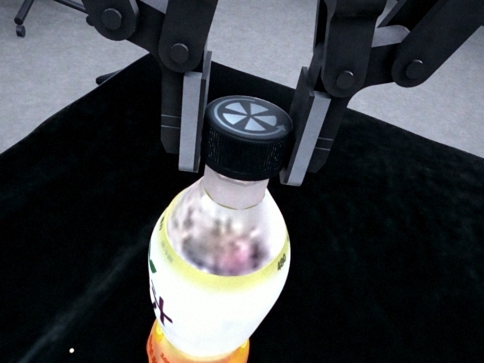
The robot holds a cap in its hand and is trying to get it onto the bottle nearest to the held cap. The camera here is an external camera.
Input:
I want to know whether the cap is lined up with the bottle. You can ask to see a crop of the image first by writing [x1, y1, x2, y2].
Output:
[170, 90, 290, 210]
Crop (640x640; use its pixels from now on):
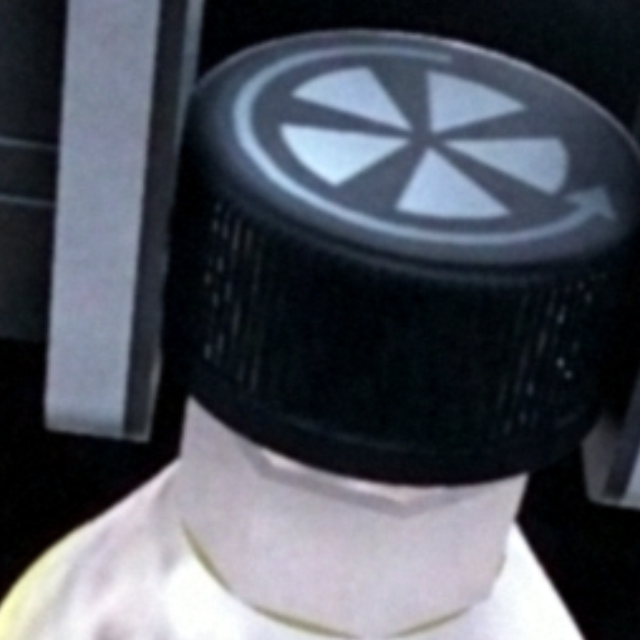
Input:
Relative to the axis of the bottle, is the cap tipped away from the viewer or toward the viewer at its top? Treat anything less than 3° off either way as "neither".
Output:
away
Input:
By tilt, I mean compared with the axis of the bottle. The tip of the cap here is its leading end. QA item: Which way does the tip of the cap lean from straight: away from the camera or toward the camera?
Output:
The tip leans 6.1° toward the camera.
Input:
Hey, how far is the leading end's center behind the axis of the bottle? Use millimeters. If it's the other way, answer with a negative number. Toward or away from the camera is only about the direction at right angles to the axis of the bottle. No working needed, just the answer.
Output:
0
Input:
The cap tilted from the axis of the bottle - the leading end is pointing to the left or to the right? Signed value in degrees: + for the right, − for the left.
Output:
1.0
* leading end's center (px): [383, 343]
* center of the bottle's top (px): [374, 385]
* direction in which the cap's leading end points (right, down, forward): [-0.17, 0.77, 0.62]
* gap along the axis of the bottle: 4 mm
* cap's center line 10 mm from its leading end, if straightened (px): [409, 229]
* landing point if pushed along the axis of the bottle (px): [373, 387]
